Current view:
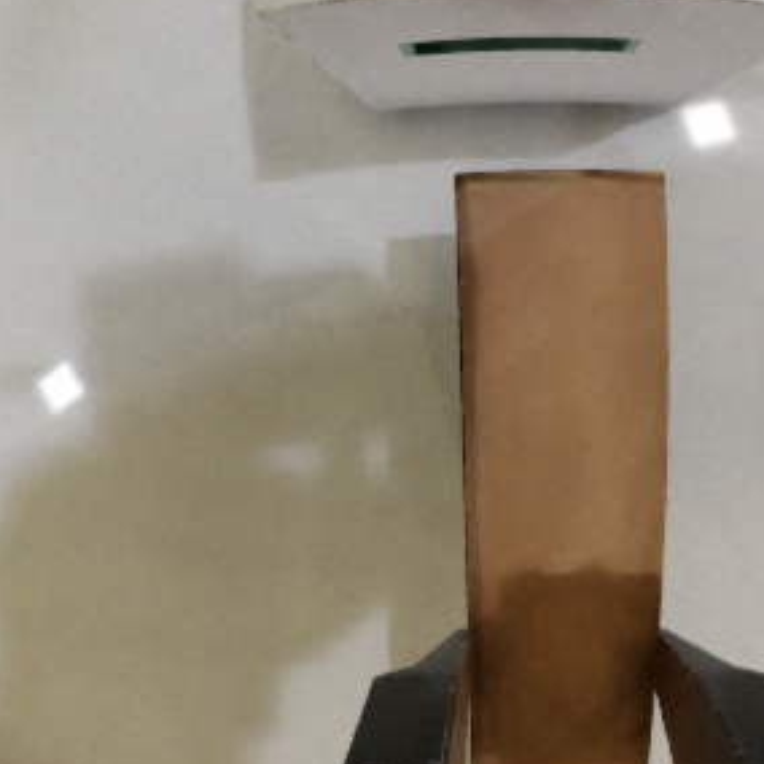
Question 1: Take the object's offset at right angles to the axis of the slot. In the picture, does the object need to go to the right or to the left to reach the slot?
It needs to go to the left.
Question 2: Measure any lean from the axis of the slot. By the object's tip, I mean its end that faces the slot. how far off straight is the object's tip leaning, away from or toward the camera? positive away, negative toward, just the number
+14°
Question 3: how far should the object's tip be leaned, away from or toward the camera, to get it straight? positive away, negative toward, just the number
-14°
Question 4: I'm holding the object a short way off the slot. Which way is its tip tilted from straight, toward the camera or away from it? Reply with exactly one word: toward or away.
away
